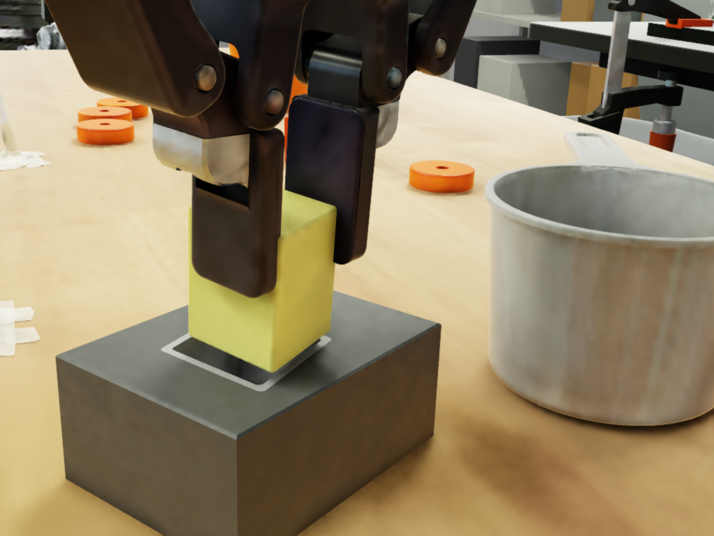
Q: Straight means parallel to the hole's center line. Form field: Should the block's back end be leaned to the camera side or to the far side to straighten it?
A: The back end should be leaned 2.1° to the far side.

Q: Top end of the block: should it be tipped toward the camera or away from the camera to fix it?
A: away

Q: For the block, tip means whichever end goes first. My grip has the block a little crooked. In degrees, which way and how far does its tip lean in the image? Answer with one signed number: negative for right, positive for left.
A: 2.0°

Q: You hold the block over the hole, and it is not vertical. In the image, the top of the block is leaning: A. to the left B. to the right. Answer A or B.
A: B

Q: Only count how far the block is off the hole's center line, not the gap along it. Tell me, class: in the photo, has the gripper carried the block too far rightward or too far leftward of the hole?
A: It has carried it too far rightward.

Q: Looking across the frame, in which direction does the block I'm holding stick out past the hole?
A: To the right.

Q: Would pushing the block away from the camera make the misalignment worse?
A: No
